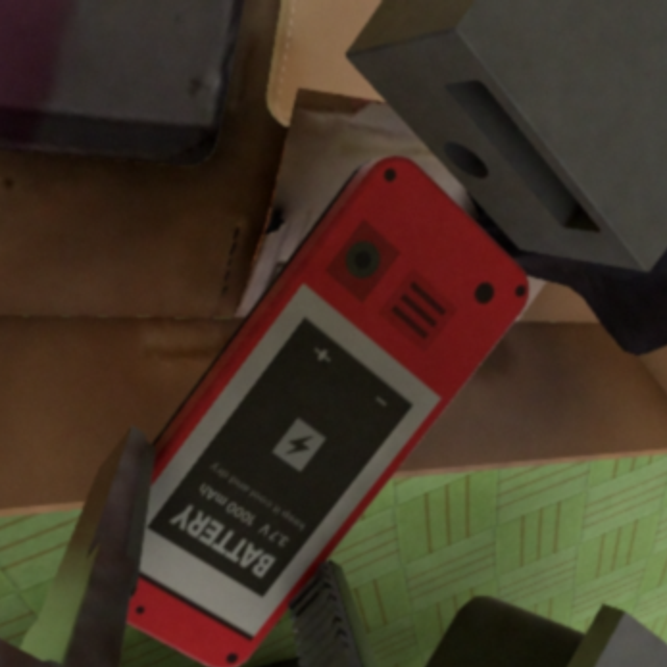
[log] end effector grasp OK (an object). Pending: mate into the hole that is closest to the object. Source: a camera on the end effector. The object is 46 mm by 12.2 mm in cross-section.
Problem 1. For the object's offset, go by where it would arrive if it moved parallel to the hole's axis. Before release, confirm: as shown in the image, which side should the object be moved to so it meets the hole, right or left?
Right

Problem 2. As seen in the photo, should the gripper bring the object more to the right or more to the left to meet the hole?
It should bring it more to the right.

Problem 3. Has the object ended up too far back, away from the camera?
No
